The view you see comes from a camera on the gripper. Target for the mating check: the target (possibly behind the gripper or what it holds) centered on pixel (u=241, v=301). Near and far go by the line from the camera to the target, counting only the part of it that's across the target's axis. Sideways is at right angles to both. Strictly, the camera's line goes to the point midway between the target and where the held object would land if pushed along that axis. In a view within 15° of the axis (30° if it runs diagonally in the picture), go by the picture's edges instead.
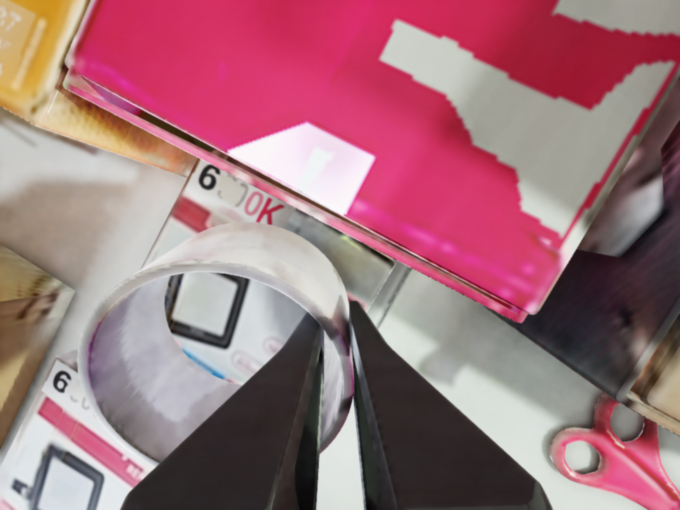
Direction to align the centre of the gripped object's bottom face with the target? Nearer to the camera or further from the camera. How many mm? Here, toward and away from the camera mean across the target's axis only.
further, 10.8 mm

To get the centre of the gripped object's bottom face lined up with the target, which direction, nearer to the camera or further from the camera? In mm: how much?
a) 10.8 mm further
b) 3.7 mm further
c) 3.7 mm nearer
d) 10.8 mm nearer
a

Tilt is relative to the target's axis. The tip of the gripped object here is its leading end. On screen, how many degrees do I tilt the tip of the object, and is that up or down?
19°, down

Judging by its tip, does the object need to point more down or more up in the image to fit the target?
down
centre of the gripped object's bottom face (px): [254, 314]
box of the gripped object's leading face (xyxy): [157, 221, 348, 391]
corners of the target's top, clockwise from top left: [201, 147], [398, 262], [281, 455], [103, 335]
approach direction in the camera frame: [0.13, -0.03, 0.99]
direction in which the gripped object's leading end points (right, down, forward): [-0.01, -0.32, 0.95]
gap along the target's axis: 16.6 mm
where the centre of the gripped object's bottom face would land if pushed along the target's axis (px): [267, 306]
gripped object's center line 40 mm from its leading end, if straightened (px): [201, 342]
